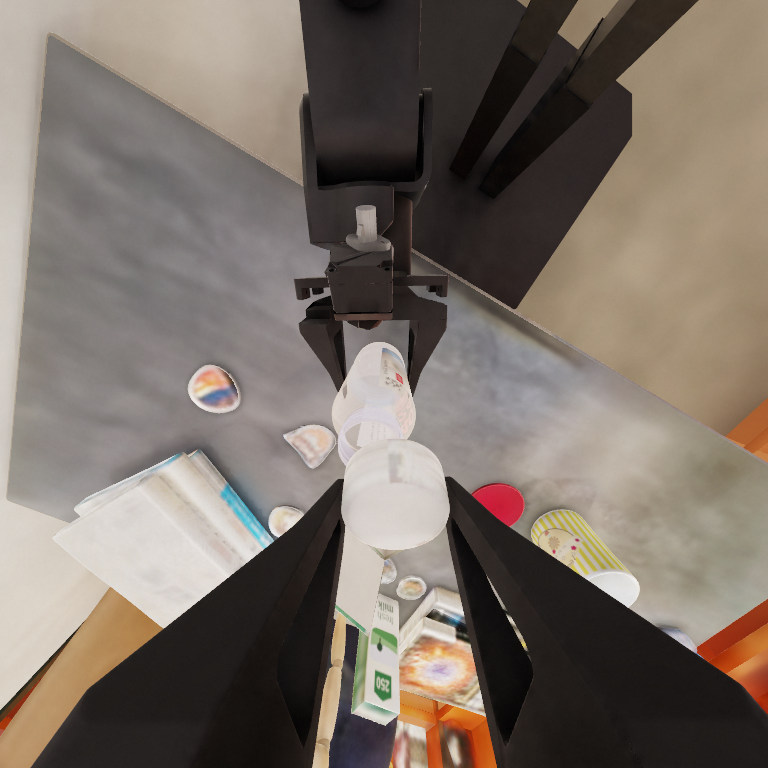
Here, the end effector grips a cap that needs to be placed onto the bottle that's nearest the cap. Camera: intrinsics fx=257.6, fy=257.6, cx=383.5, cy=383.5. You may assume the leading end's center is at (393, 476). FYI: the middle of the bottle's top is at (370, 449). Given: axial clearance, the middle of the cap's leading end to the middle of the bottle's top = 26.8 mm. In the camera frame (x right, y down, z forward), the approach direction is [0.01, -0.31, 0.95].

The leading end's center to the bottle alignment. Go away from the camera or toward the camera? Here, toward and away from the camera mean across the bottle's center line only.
Away

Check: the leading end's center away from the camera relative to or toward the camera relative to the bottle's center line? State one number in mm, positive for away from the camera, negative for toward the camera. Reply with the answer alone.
-4.1

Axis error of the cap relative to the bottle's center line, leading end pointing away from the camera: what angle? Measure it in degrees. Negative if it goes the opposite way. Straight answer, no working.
-7

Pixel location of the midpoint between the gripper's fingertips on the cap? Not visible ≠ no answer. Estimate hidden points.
(394, 489)

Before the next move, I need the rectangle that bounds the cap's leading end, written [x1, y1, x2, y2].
[345, 436, 442, 510]

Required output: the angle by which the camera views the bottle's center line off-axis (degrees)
32°

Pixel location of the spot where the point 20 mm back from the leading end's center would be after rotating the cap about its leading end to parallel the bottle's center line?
(395, 512)

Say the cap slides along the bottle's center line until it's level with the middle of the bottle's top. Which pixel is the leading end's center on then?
(392, 443)
